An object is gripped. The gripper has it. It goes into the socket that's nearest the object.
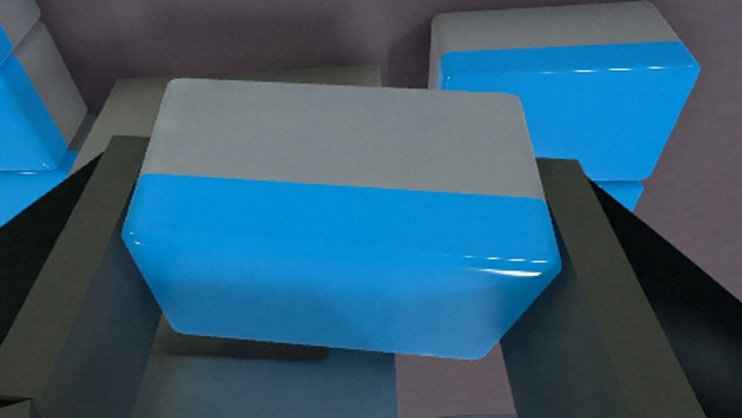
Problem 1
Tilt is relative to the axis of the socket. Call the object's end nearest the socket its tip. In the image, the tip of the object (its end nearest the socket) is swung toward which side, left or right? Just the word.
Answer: left
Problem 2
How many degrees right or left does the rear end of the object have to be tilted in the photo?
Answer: 4° left.
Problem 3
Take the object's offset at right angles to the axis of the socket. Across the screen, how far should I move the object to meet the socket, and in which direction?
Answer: 23.7 mm to the left
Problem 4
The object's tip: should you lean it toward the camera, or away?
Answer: toward
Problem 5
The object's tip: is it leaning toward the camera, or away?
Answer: away
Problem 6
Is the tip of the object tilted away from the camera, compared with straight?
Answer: Yes
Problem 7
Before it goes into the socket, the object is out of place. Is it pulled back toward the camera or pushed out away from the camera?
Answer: Pulled back
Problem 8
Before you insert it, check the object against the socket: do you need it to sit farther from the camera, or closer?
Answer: Farther
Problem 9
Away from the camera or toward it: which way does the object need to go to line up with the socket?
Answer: away
